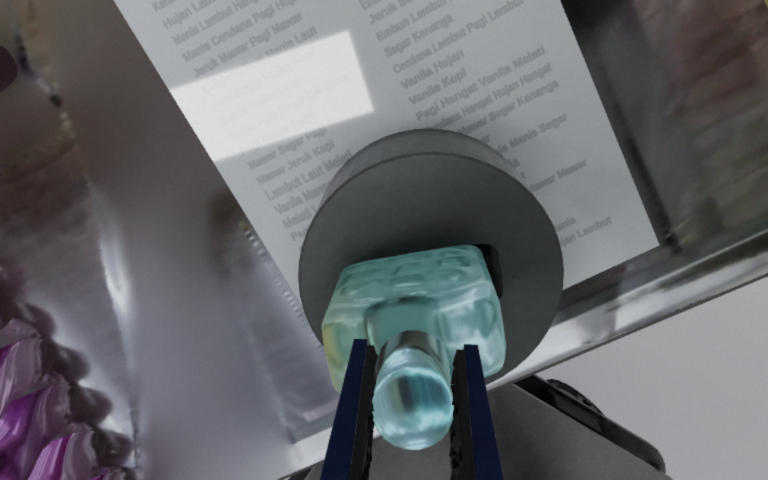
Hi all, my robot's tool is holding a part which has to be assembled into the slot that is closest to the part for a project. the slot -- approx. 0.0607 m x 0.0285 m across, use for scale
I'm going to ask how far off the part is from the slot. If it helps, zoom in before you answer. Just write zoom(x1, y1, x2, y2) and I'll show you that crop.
zoom(210, 50, 640, 480)
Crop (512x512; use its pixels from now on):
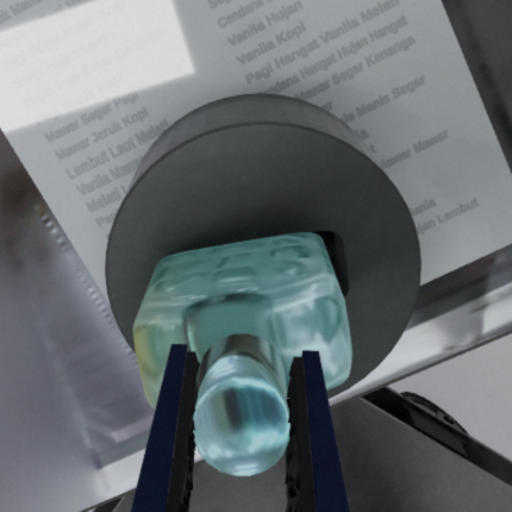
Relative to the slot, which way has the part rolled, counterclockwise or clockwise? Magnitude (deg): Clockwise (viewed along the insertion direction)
0 degrees
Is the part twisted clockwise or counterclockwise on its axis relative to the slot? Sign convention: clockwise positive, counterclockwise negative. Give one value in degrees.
0
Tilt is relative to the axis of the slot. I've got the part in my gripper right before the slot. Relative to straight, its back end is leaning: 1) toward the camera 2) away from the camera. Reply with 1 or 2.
1
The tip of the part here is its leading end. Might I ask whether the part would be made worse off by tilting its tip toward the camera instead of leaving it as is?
No
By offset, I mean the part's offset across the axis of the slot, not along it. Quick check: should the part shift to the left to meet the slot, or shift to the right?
It should shift to the right.
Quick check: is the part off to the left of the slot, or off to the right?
It's off to the left.
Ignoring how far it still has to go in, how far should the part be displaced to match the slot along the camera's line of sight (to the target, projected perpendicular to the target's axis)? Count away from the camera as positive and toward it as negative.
+1.3 mm
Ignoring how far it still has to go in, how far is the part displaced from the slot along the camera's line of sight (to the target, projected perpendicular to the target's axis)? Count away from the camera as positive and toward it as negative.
-1.3 mm
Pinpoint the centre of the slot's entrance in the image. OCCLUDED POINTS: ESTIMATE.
(261, 277)
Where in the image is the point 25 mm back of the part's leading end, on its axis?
(243, 302)
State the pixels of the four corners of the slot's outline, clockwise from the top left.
(171, 254), (341, 226), (351, 300), (186, 325)
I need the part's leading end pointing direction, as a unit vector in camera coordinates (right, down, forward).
[0.05, -0.25, 0.97]
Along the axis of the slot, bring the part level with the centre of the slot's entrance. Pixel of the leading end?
(243, 275)
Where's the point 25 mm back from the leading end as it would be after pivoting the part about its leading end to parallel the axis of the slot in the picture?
(244, 309)
